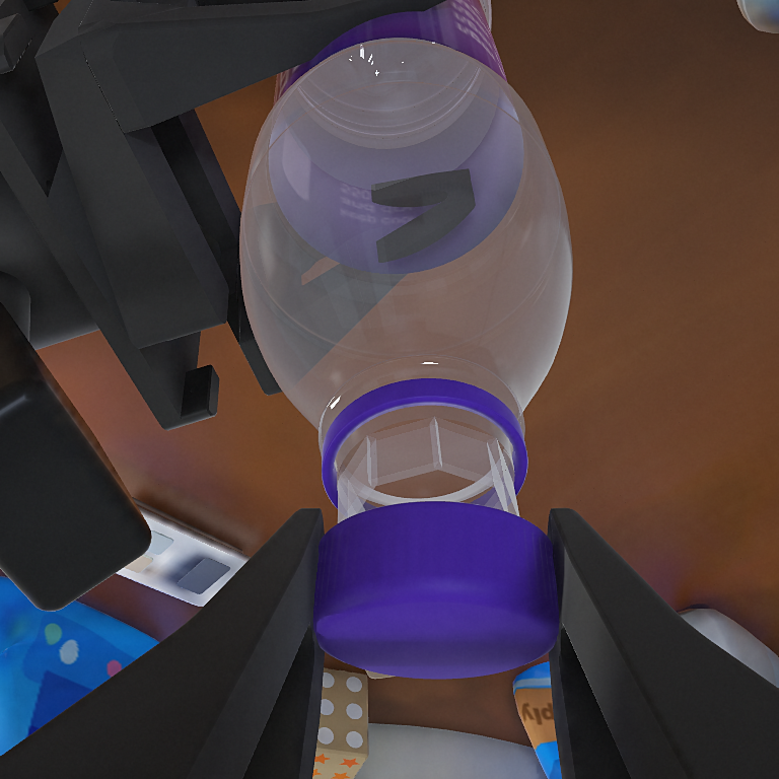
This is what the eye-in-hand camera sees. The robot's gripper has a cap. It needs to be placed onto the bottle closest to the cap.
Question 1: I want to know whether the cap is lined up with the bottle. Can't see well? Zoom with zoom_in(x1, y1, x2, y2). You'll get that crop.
zoom_in(290, 420, 620, 750)
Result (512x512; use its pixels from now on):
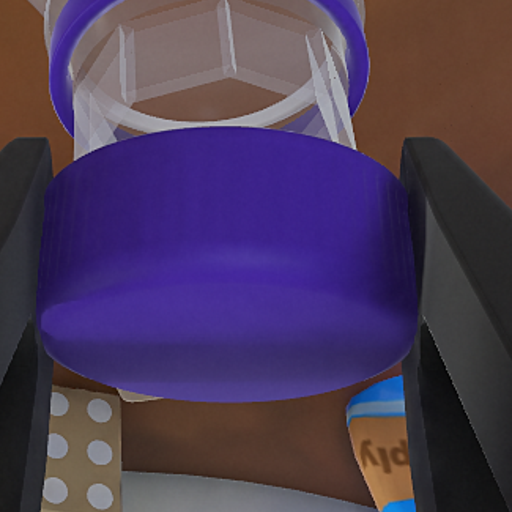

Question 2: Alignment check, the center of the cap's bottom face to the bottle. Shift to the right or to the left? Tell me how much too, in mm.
0.2 mm left

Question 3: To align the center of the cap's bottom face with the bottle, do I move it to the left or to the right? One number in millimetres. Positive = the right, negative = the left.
-0.2

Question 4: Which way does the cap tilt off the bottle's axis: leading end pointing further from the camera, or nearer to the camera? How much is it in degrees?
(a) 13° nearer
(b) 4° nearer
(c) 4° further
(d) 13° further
a

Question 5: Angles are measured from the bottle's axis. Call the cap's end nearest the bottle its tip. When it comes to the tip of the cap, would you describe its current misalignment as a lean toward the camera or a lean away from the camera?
Toward

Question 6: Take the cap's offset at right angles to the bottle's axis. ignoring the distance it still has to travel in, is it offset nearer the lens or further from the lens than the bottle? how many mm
nearer the lens, 2.0 mm

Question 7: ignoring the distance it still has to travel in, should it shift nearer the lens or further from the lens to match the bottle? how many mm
further from the lens, 2.0 mm

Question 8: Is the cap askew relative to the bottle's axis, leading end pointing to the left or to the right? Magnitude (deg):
4° right

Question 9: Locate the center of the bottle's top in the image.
(217, 166)

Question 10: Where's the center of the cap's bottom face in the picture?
(224, 210)

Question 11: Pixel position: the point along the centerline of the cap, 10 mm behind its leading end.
(225, 330)

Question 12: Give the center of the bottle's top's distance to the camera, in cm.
12.0 cm

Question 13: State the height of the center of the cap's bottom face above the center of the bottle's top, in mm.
6.3

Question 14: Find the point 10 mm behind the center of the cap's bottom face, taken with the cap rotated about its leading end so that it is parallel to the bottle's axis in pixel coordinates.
(234, 315)
